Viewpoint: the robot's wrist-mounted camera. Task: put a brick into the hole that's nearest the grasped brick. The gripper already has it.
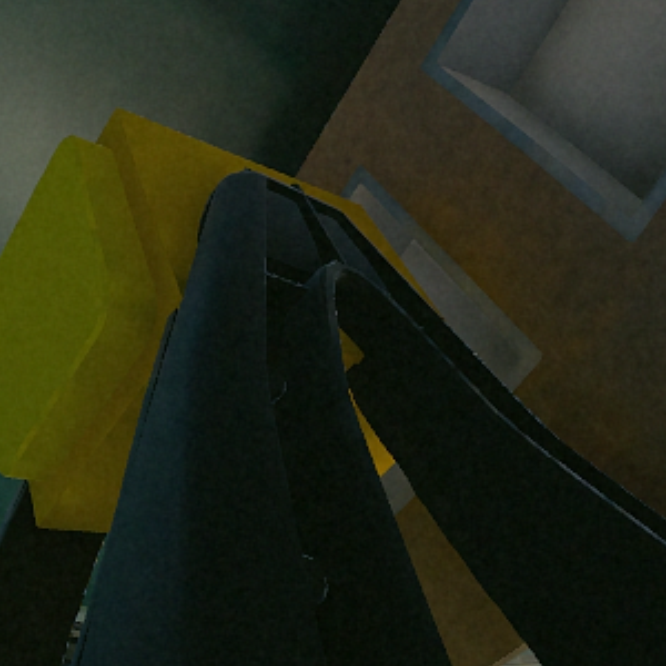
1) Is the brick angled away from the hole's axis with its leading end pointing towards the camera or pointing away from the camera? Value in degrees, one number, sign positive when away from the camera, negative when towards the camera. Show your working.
If it were straight, the brick would be seen about 43° from end-on
It's seen about 45° from end-on
Its rear end leans 45 - 43 = 2° away from the camera, so its leading end points towards the camera
So: -2

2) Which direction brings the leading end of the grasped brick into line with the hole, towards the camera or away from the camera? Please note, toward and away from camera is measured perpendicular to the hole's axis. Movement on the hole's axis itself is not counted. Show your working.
Leading end at (342,366), hole at (364,355)
Gap along the axis ≈ 10.5 mm
Pushed straight in, it lands at (392,361)
Its miss has a component of 26.7 px towards the camera
Scale that way ≈ 5.29 px/mm
Offset = 26.7 / 5.29 = 5.0 mm
So: away

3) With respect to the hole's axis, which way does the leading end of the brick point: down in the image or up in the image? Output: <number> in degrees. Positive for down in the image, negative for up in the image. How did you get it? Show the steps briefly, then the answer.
Leading end at (342,366)
30 mm back along its center line: (142,329)
If it were straight, that would be at (144,379)
The difference has a component of 50.7 px up in the image
At about 9.47 px/mm, that's 50.7 / 9.47 = 5.4 mm
Its rear end leans asin(5.4 / 30) = 10° that way, so its leading end points down in the image
So: +10

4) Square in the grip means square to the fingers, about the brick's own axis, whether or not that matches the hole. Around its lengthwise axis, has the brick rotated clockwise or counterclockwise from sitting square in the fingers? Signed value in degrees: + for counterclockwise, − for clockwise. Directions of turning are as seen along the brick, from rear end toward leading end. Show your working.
Across its leading end, its midline runs from (276,438) to (417,280)
Square in the fingers, that would run from (271,425) to (425,292)
So it's rolled about 8° counterclockwise
So: +8

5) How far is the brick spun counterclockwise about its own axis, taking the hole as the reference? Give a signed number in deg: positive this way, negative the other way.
-1

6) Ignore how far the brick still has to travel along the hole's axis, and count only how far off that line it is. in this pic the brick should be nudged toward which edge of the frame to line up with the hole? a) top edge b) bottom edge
a

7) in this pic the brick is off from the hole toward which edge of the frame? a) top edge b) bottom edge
b

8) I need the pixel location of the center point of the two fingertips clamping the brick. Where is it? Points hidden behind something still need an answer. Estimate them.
(203,309)
